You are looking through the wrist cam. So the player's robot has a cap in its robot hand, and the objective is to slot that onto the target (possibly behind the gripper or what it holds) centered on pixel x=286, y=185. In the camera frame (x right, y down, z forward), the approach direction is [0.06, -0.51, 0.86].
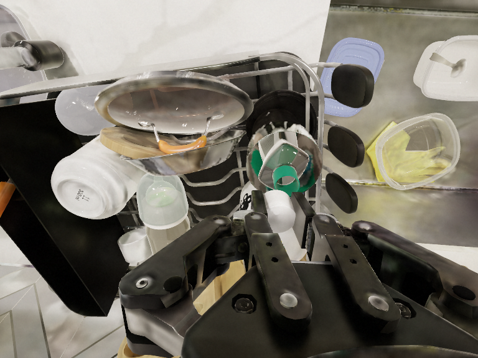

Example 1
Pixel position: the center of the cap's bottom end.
(274, 203)
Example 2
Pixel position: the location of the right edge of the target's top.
(299, 184)
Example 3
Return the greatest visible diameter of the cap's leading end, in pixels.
33 px
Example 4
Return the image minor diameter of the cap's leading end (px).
27 px
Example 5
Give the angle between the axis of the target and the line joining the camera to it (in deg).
33°
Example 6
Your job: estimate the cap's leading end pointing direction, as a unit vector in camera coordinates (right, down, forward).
[-0.02, -0.49, 0.87]
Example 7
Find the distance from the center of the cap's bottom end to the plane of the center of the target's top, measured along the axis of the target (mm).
24.5 mm
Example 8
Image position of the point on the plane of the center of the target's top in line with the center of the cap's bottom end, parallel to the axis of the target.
(272, 185)
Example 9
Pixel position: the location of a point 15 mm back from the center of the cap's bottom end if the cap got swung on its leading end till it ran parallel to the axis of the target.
(275, 217)
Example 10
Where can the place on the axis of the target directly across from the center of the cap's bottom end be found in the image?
(290, 204)
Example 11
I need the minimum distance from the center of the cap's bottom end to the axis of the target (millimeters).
11.6 mm
